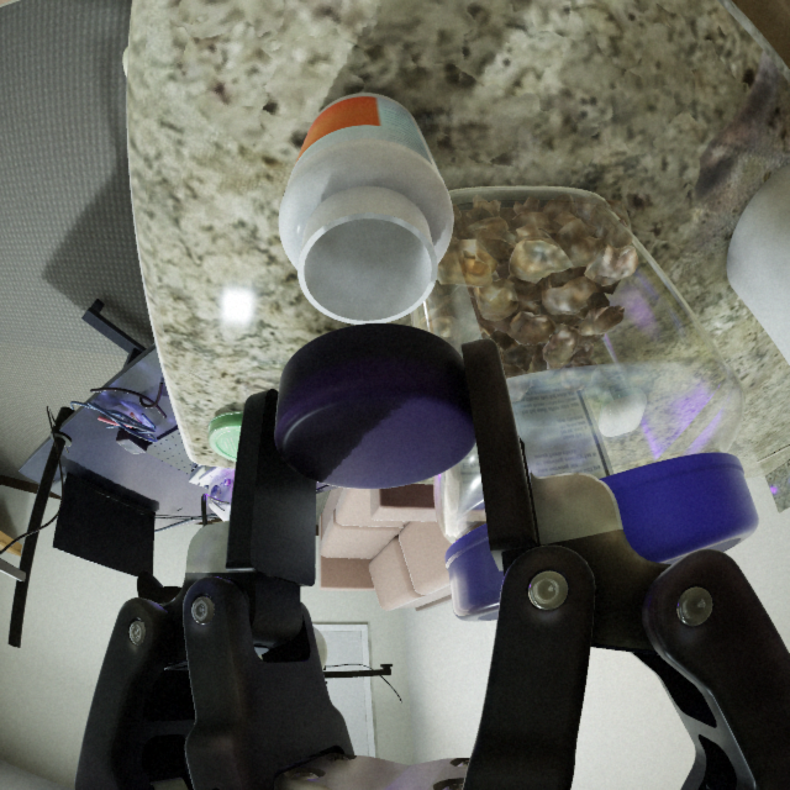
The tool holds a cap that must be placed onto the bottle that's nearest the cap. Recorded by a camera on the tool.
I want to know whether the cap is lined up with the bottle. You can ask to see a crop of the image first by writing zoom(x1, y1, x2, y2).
zoom(210, 90, 620, 500)
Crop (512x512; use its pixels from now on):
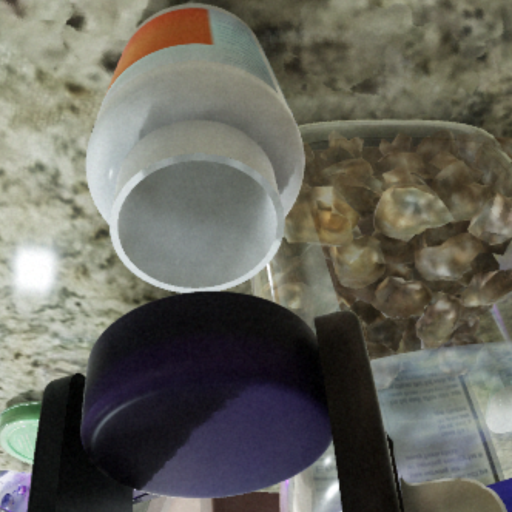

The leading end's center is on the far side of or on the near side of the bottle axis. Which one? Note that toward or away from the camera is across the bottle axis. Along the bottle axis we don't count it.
Far side

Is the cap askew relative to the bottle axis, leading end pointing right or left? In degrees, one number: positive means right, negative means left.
-1
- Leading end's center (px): (205, 374)
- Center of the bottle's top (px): (197, 230)
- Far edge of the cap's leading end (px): (207, 433)
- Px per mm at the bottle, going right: 5.2
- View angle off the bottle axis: 36 deg
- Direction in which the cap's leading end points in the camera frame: [-0.09, -0.81, 0.59]
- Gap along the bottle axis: 28 mm
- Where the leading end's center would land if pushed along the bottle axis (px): (201, 267)
